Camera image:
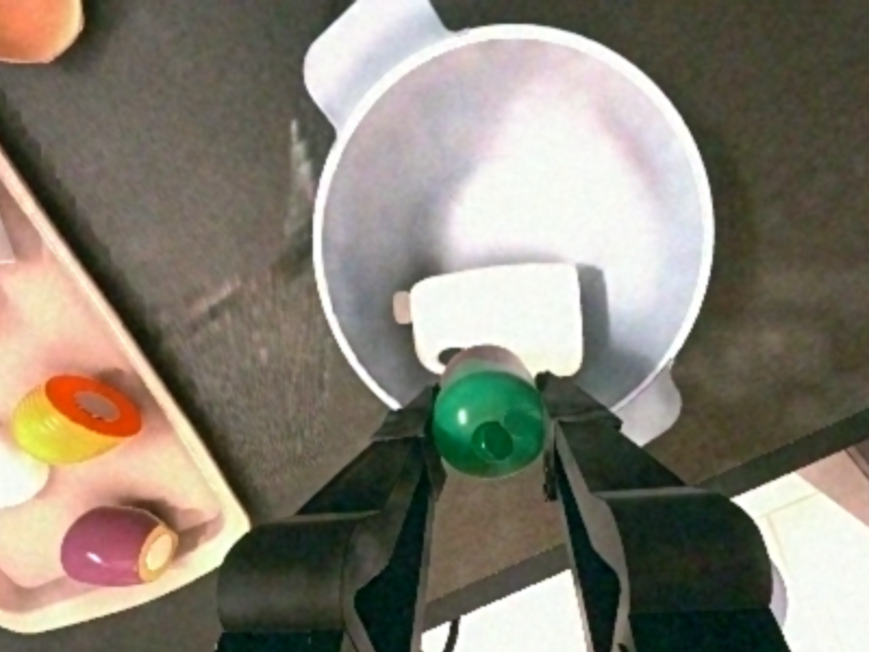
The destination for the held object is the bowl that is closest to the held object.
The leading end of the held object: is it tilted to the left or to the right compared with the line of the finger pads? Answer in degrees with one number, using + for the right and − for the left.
-3.3

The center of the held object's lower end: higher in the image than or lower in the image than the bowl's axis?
Lower

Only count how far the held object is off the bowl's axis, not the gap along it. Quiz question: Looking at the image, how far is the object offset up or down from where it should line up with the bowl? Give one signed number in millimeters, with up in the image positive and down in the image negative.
-35.0 mm
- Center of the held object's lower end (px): [485, 386]
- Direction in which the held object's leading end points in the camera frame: [-0.01, -0.43, 0.90]
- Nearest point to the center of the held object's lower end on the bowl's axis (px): [517, 266]
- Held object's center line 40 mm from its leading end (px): [492, 450]

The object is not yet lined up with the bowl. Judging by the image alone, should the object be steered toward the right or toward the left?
Toward the right

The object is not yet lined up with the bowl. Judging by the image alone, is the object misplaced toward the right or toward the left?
Toward the left

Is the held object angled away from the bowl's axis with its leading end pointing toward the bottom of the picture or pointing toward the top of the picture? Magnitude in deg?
Up, 5.2°

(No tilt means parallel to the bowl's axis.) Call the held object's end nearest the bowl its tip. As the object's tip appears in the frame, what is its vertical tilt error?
Tip tilted up

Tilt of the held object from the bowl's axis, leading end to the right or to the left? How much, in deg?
Left, 0.4°
